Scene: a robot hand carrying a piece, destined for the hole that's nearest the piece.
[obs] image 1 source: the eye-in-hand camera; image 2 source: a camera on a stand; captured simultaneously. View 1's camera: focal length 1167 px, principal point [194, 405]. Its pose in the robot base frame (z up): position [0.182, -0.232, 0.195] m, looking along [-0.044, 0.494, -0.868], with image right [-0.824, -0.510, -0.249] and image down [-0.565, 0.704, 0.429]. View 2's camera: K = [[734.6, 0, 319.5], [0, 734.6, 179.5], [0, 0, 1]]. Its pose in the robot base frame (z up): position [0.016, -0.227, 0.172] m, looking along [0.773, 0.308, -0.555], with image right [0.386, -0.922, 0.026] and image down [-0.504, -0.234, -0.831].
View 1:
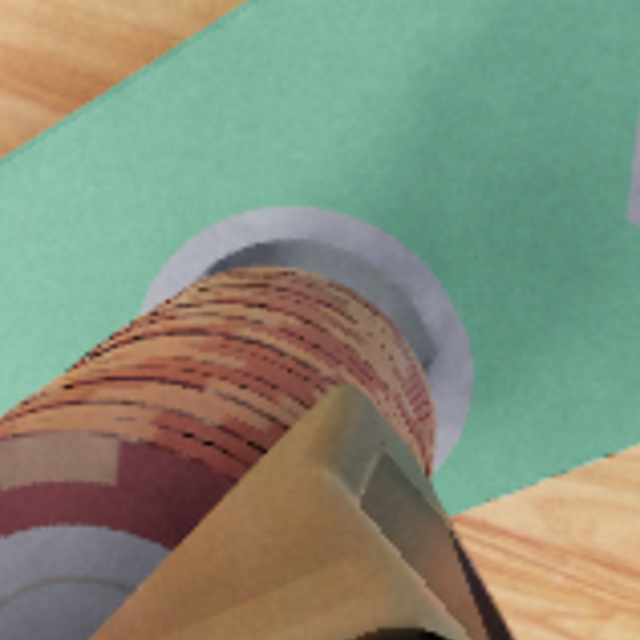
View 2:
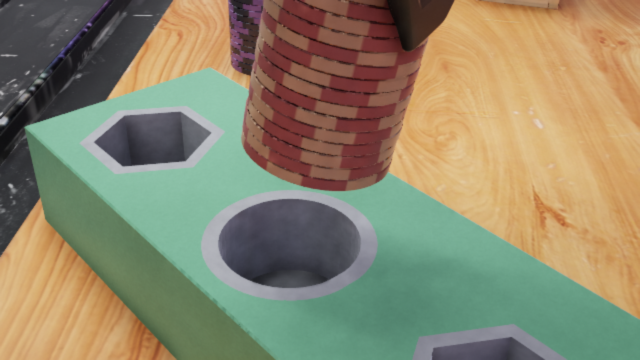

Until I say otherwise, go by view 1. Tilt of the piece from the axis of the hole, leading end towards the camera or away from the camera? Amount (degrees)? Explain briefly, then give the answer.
If it were straight, the piece would be seen about 29° from end-on
It's seen about 20° from end-on
Its back end leans 29 - 20 = 9° towards the camera, so its leading end points away from the camera
Answer: away, 9 deg

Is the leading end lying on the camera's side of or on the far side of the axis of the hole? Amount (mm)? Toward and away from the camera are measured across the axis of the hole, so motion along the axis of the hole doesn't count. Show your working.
View 1: leading end at [269, 428], hole at [298, 373]
View 2: leading end at [316, 148], hole at [289, 239]
Let g be the gap along the axis, d the offset away from view 1's camera, and s the offset to the right in view 1
s ≈ -0.5 mm
In view 1 it looks 7.5 mm out along the axis: 0.44 g + 0.9 d = 7.5
In view 2 it looks 23.7 mm out along the axis: 0.78 g + 0.12 d - 0.61 s = 23.7
Solving: g = 31.0 mm, d = -6.8 mm
Answer: camera's side, 6.8 mm
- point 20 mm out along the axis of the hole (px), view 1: [271, 434]
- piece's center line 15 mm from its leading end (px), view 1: [245, 468]
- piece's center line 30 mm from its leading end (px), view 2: [340, 41]
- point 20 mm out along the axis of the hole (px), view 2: [290, 181]
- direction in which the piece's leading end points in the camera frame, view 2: [-0.20, 0.83, 0.53]
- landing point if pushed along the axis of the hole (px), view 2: [313, 241]
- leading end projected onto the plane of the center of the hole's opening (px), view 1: [311, 332]
